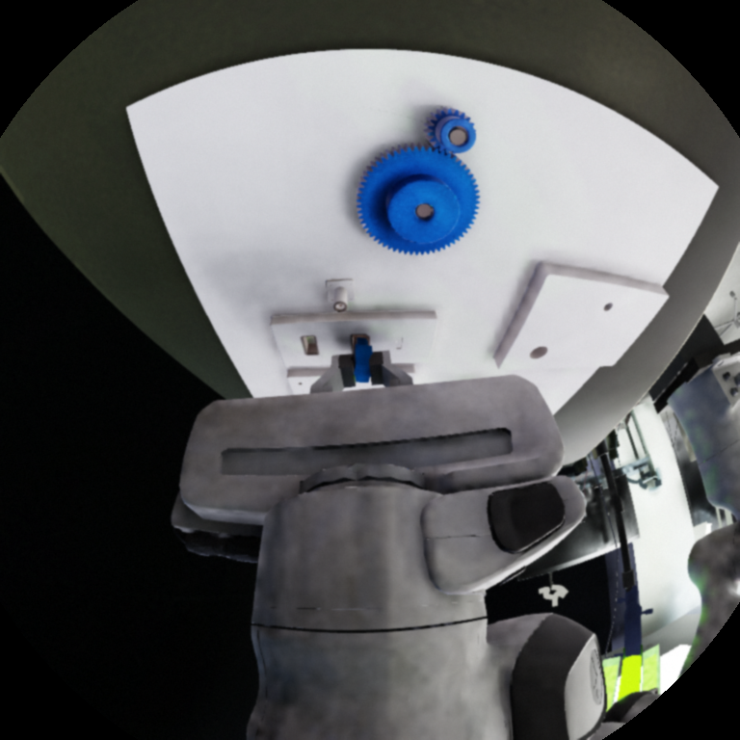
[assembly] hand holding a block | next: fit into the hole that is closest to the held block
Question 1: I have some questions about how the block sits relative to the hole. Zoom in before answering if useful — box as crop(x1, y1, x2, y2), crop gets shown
crop(310, 310, 410, 410)
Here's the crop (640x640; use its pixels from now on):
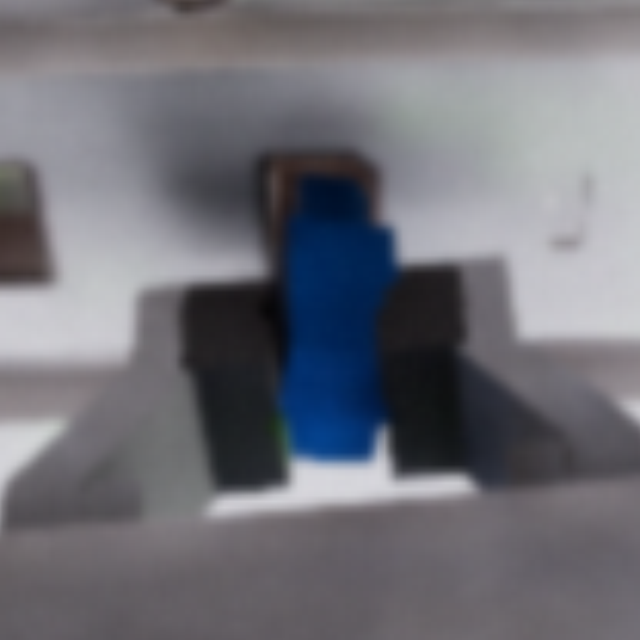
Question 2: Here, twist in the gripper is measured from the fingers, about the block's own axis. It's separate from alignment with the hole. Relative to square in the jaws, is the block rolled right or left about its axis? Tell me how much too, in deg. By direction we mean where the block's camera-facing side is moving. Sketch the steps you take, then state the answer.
Across its leading end, its midline runs from [288, 220] to [356, 225]
Square in the fingers, that would run from [287, 226] to [356, 219]
So it's rolled about 15° right
=> 15° right
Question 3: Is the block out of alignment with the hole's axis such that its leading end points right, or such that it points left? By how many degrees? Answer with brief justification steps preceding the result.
Leading end at [322, 222]
20 mm back along its center line: [330, 364]
If it were straight, that would be at [326, 365]
The difference has a component of 3.7 px right
At about 9.25 px/mm, that's 3.7 / 9.25 = 0.4 mm
Its rear end leans asin(0.4 / 20) = 1° that way, so its leading end points left
=> 1° left
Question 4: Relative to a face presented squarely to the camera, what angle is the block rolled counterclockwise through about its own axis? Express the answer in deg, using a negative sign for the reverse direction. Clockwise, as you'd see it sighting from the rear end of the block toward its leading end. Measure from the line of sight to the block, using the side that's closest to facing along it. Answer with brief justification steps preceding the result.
Across its leading end, its midline runs from [288, 220] to [356, 225]
Square to the camera, that would run from [287, 224] to [356, 220]
So it's rolled about 12° clockwise
=> -12
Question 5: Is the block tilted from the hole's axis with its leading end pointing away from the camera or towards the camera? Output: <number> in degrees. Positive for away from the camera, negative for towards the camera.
0
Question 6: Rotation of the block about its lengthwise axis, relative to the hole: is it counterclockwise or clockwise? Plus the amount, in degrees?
11° clockwise
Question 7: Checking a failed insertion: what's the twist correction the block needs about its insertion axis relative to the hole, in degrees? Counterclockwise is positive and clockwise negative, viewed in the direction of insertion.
11°
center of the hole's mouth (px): [322, 216]
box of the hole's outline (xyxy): [269, 158, 372, 270]
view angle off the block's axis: 50°
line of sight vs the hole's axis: 50°
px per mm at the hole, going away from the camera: 5.6
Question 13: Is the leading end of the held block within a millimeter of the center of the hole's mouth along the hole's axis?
yes
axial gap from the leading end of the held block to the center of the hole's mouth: 0.5 mm
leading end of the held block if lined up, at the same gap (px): [322, 219]
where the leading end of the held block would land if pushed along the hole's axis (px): [322, 219]
